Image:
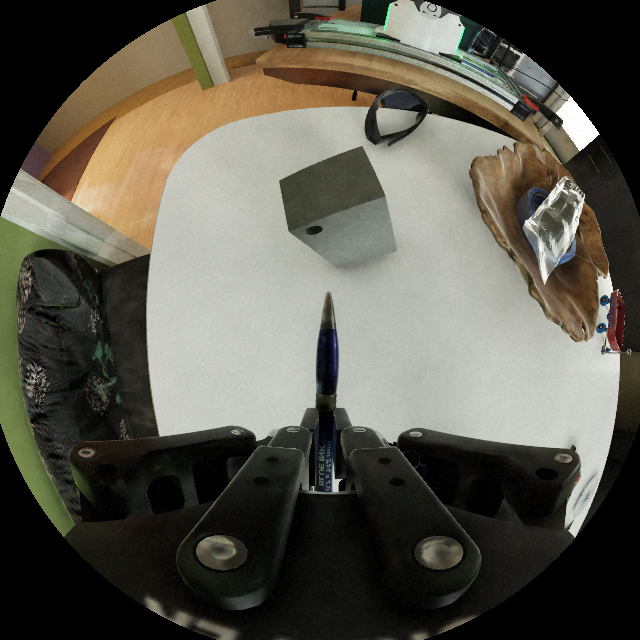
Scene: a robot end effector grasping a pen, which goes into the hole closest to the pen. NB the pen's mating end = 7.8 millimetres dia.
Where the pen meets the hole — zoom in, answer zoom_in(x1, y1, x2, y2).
zoom_in(250, 200, 410, 360)
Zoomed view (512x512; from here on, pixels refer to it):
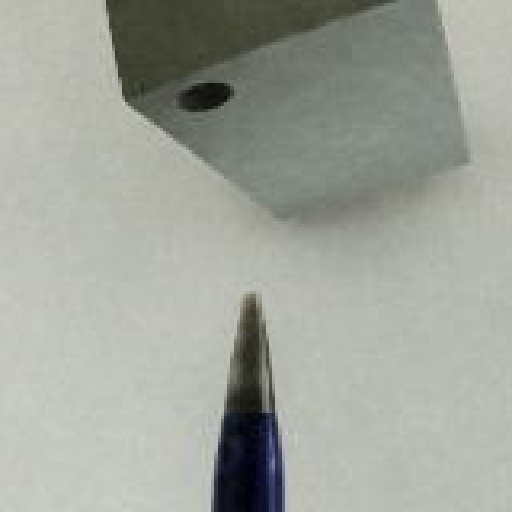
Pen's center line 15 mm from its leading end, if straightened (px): (272, 385)
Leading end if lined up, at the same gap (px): (249, 285)
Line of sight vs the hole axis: 61.2°
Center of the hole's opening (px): (204, 97)
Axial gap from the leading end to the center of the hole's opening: 33.0 mm
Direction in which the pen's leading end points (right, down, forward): [0.02, -0.99, 0.11]
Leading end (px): (251, 294)
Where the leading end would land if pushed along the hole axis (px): (209, 113)
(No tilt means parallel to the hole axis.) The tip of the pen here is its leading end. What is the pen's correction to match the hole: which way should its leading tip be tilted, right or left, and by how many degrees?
Left, 13.4 degrees
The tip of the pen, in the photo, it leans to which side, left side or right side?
right
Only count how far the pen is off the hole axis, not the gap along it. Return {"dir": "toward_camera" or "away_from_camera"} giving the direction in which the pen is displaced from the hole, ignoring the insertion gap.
{"dir": "away_from_camera"}
